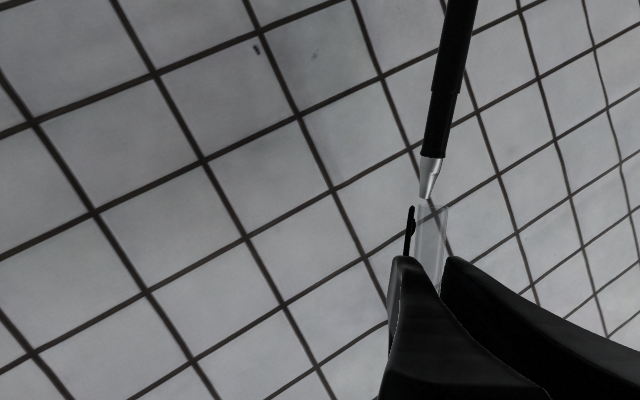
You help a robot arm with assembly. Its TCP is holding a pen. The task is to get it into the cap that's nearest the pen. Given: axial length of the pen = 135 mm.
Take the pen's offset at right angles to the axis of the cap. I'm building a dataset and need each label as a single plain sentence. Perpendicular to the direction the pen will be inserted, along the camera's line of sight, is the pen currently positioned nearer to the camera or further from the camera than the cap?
It is positioned further from the camera.
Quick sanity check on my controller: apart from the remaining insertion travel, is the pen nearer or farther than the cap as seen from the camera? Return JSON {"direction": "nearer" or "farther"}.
{"direction": "farther"}
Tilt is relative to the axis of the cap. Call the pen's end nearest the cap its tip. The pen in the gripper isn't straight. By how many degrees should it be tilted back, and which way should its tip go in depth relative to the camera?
7°, tip toward the camera
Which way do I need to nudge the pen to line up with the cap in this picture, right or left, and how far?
Right, 3.2 mm
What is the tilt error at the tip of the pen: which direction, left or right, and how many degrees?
Left, 6°
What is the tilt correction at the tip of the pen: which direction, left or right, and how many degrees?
Right, 6°
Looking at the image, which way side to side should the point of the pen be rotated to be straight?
Right
